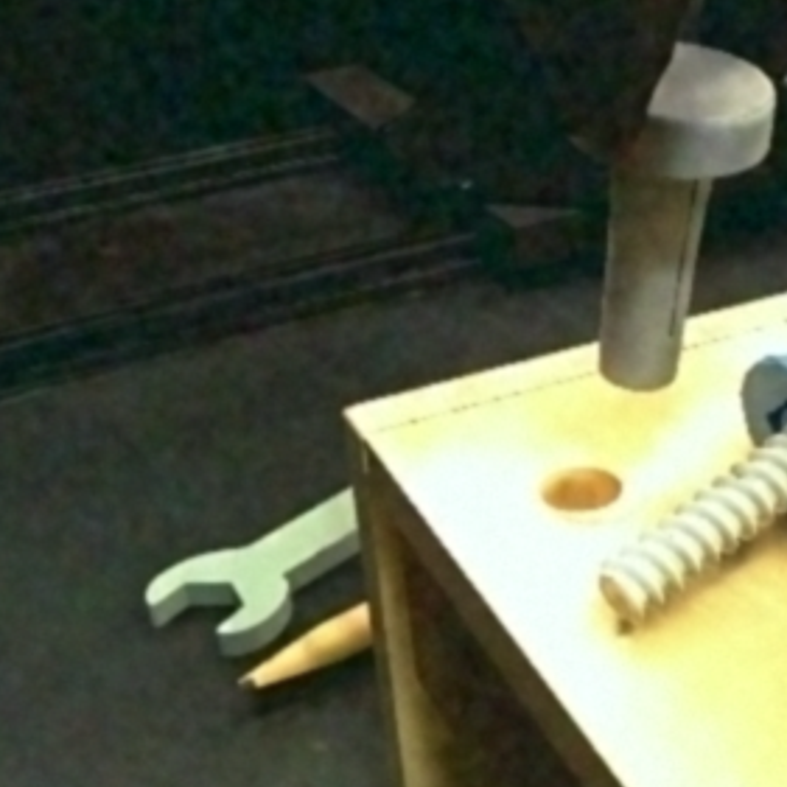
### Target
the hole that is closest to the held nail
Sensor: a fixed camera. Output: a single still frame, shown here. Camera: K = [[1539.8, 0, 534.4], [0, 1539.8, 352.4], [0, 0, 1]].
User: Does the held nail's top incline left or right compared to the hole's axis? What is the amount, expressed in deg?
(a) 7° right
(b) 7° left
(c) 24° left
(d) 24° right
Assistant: a

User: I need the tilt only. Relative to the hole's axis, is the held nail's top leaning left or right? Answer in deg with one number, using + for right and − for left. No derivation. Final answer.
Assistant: 7

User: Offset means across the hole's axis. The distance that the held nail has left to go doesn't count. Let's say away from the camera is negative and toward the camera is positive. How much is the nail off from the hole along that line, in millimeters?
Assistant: -1.5 mm

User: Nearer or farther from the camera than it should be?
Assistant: farther

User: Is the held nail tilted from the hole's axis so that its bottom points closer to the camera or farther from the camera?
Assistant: farther

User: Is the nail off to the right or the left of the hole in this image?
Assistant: The right

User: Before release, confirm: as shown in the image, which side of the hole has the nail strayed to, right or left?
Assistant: Right

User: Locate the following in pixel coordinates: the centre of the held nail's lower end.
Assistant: (637, 370)

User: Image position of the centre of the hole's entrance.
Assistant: (580, 488)

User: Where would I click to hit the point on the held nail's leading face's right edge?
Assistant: (677, 372)

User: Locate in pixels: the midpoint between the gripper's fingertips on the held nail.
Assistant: (663, 109)

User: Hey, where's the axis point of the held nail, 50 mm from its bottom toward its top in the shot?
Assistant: (669, 106)

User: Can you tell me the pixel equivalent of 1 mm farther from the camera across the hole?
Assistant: 2.9

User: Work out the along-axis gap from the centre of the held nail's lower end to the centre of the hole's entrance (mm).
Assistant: 23.0 mm

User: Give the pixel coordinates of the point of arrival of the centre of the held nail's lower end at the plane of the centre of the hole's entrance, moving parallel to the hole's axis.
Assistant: (640, 481)

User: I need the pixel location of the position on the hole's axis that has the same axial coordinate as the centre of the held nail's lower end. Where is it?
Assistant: (574, 376)

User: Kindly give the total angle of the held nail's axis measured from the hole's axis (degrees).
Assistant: 9°
